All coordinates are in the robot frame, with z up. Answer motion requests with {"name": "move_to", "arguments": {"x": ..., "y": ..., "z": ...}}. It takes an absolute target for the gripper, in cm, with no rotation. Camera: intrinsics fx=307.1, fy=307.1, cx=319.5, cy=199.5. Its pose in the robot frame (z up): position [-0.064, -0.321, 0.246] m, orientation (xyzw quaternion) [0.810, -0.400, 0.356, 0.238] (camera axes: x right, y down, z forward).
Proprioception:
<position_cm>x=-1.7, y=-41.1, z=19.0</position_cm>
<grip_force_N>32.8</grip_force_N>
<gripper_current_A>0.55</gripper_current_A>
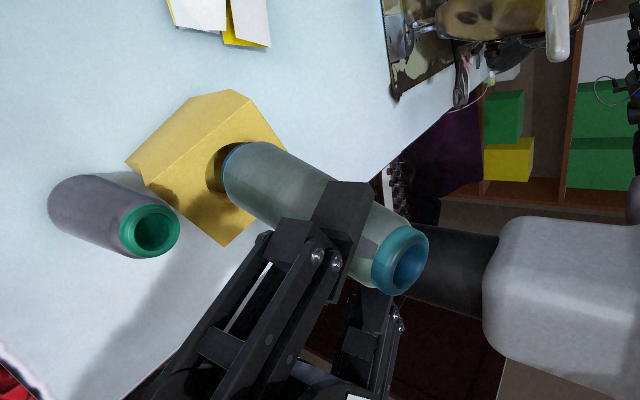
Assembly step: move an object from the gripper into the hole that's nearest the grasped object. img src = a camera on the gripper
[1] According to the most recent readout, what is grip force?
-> 32.8 N
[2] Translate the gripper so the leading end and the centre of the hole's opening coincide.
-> {"name": "move_to", "arguments": {"x": -1.3, "y": -42.0, "z": 16.5}}
